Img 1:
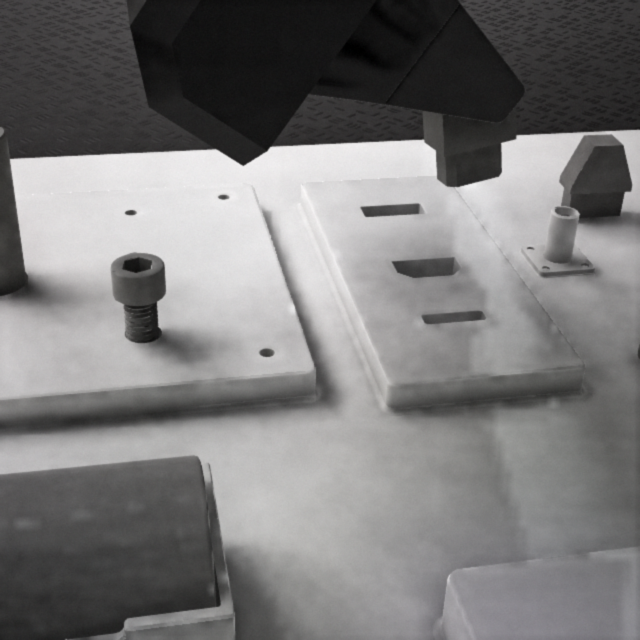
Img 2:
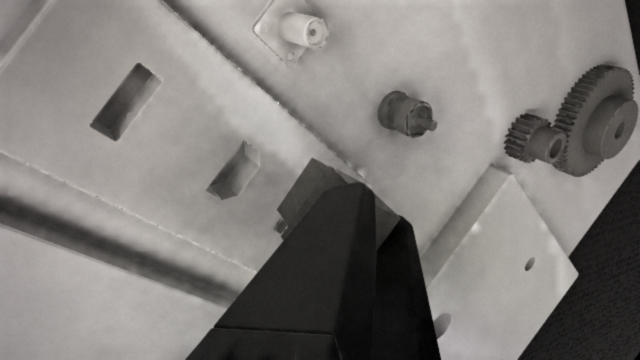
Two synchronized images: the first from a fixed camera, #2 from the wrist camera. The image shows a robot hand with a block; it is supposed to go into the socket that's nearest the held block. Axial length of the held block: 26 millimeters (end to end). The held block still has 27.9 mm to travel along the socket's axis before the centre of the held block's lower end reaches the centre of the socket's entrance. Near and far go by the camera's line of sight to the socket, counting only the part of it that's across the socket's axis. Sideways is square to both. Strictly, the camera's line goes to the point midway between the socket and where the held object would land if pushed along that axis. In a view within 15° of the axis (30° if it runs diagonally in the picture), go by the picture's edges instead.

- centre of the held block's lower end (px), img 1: [471, 177]
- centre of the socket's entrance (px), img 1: [428, 267]
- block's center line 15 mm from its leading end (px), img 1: [469, 123]
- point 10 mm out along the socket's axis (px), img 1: [431, 235]
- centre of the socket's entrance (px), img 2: [236, 173]
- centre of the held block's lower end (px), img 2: [305, 189]
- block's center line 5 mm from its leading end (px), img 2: [313, 198]
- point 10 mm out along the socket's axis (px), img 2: [250, 186]
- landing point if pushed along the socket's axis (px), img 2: [258, 153]
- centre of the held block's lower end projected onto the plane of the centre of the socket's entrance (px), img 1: [460, 268]

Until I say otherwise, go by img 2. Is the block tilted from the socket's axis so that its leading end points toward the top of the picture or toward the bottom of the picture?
up

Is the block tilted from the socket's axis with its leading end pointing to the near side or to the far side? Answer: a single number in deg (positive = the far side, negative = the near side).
2

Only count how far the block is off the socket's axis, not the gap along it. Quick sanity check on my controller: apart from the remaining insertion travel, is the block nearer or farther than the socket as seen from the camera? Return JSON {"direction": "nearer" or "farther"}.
{"direction": "farther"}

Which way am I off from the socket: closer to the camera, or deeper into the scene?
Deeper into the scene.
